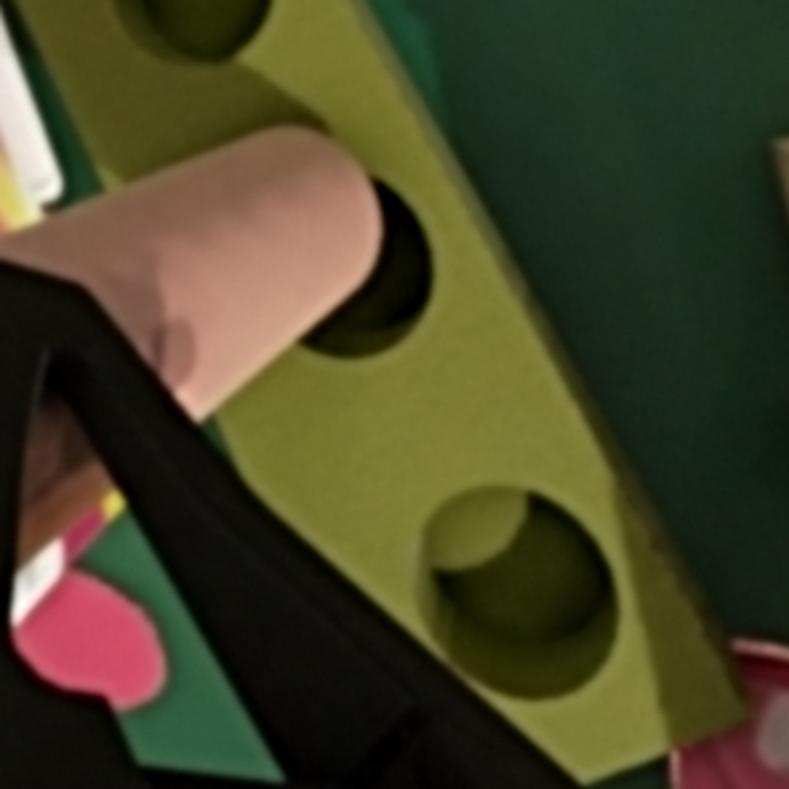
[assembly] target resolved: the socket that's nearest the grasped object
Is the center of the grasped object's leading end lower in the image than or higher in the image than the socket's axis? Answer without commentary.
Higher

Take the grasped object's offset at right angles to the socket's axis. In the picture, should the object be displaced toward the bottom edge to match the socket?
Yes

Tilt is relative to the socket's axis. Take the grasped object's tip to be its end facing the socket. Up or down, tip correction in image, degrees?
Down 4°

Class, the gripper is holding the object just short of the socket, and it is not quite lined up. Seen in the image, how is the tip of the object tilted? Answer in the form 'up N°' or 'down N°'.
up 4°

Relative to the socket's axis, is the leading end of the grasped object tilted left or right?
Right

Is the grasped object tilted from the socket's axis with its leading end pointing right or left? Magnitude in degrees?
Right, 10°
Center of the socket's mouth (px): [339, 262]
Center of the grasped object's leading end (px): [297, 214]
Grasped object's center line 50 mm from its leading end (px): [184, 281]
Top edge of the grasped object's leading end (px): [294, 125]
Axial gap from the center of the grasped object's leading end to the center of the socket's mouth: 5.2 mm
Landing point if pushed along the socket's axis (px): [303, 209]
